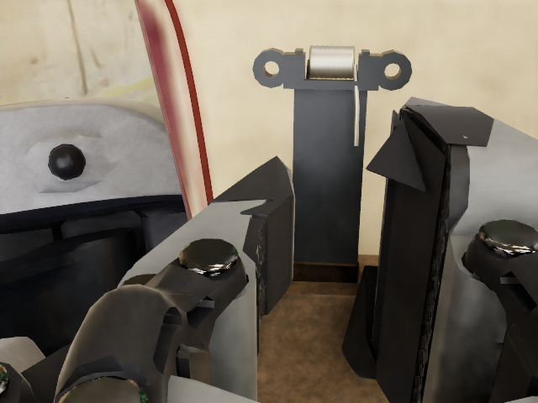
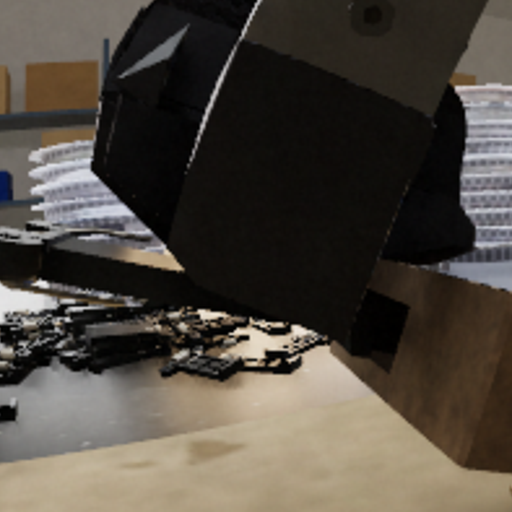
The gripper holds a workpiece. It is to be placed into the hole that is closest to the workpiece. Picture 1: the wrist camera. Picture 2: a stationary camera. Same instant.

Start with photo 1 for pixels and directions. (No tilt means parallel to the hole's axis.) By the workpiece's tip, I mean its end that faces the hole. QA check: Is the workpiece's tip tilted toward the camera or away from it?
The tip is tilted 5.3° toward the camera.
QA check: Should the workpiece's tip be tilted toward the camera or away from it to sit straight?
The tip should be tilted 5.3° away from the camera.
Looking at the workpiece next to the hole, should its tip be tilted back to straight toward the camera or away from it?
Its tip should be tilted back away from the camera.
